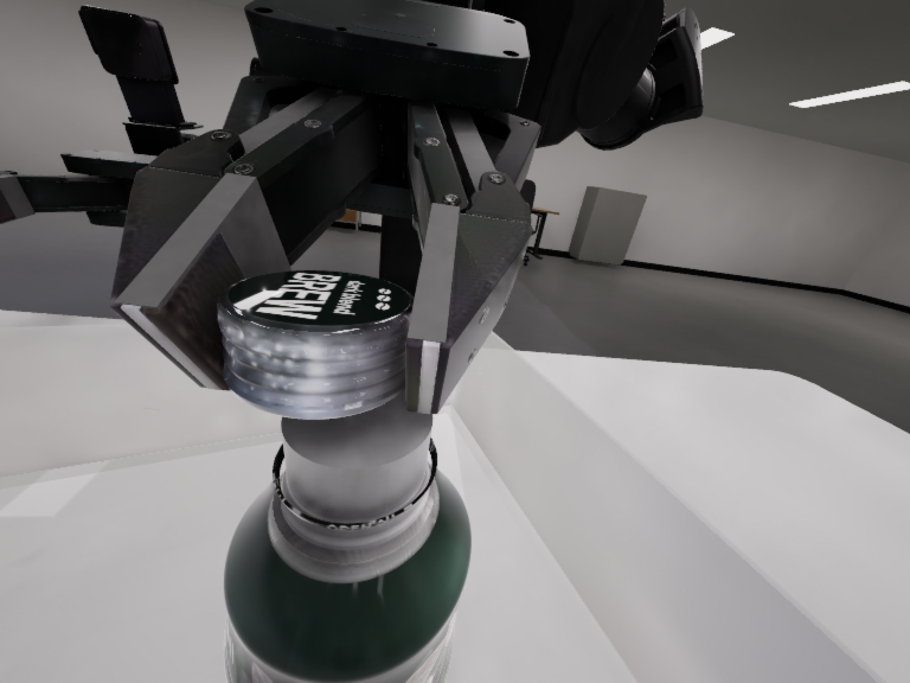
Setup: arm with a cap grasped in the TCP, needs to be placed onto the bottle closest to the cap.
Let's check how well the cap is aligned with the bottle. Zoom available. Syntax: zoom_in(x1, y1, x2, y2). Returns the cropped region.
zoom_in(110, 200, 490, 580)
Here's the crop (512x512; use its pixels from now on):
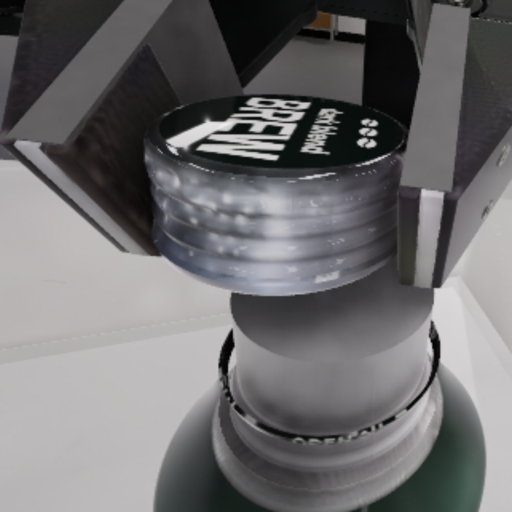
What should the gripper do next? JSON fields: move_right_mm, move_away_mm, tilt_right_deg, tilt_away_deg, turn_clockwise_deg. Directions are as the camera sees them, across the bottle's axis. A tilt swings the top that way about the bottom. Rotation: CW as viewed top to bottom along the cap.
{"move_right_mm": 7.2, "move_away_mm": -3.8, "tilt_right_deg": 0, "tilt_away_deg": -1, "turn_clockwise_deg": 0}
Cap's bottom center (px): [294, 227]
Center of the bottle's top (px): [338, 286]
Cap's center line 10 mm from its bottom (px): [293, 172]
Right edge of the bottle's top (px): [433, 280]
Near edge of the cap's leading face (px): [287, 301]
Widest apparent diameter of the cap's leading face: 251 px
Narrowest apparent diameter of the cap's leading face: 121 px
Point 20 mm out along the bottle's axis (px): [342, 182]
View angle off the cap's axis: 60°
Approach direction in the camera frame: [-0.15, 0.89, 0.43]
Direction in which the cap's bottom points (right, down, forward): [-0.14, 0.90, 0.42]
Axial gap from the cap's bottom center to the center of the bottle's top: 10 mm
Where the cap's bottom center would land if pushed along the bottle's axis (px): [295, 274]
